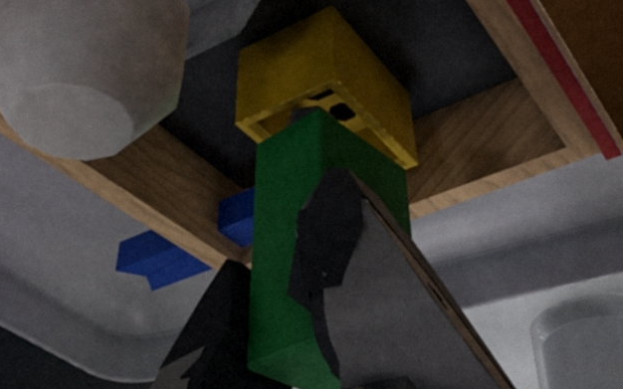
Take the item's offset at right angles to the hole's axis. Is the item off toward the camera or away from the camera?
toward the camera
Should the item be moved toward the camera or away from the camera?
away from the camera
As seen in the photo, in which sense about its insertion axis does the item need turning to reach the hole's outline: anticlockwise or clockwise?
clockwise
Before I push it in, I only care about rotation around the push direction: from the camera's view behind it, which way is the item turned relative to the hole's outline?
Counterclockwise
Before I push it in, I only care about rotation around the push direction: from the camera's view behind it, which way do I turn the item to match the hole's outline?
Clockwise
